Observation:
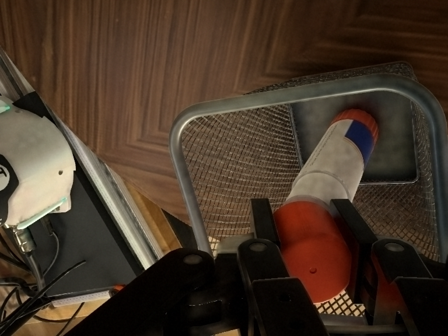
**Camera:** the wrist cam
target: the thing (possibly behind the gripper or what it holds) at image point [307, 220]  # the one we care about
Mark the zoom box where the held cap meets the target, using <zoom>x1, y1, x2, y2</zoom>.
<zoom>230, 160, 380, 310</zoom>
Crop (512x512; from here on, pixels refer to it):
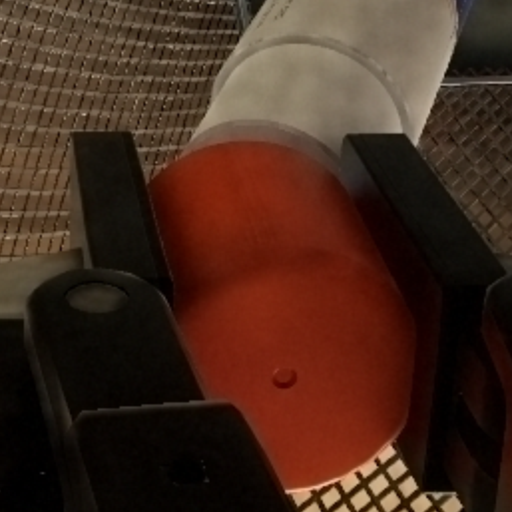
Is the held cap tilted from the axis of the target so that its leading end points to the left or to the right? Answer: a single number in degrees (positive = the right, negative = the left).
-20
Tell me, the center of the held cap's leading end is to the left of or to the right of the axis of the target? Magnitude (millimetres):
0.3 mm left
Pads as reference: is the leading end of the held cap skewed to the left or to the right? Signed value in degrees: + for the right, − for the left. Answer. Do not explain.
0
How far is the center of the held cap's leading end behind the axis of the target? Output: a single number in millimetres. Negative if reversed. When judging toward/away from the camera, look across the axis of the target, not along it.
-0.6
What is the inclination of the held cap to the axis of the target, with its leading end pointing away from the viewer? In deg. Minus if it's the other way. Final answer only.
17
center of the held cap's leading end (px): [240, 251]
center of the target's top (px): [266, 206]
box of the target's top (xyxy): [172, 119, 367, 289]
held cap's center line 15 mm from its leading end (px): [264, 320]
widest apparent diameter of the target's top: 204 px
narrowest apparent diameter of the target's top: 160 px
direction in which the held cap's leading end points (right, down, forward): [0.00, -0.32, 0.95]
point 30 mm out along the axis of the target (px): [185, 363]
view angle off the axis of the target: 36°
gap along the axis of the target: 10.6 mm
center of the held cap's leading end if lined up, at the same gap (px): [240, 256]
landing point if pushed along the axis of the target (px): [266, 201]
